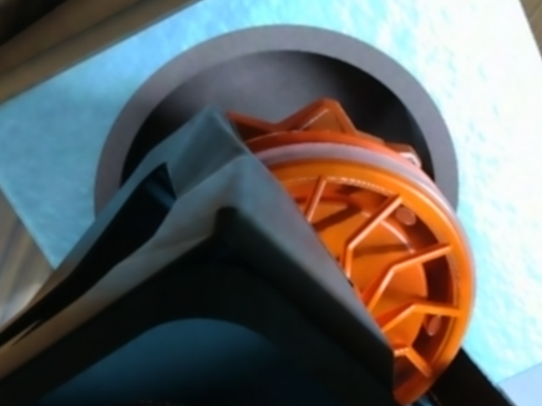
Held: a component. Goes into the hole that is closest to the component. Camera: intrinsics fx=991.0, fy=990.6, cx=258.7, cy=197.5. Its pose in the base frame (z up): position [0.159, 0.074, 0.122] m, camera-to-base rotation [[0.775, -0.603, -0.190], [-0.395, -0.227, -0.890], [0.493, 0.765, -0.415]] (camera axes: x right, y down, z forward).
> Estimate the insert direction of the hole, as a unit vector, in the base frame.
[0.00, -0.69, -0.72]
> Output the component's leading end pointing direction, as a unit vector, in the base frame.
[0.02, -0.64, -0.77]
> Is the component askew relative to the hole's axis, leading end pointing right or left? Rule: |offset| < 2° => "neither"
neither
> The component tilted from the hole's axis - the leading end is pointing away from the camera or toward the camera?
Toward
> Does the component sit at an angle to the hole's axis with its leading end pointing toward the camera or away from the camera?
Toward
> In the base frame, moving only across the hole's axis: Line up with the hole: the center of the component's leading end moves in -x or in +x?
+x
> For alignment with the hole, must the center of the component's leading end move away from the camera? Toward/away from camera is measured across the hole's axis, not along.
No
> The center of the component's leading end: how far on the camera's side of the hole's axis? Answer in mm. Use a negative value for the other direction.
-2.8
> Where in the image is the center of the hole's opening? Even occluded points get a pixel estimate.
[278, 205]
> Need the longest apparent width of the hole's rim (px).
318 px
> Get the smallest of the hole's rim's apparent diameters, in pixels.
289 px
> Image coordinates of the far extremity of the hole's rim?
[311, 337]
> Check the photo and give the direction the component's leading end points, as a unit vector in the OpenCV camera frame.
[-0.12, -0.45, 0.88]
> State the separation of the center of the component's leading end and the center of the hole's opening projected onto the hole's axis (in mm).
7.2 mm
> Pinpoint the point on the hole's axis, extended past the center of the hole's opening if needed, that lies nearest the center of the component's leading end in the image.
[283, 222]
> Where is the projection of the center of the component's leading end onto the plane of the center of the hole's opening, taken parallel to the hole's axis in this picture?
[283, 218]
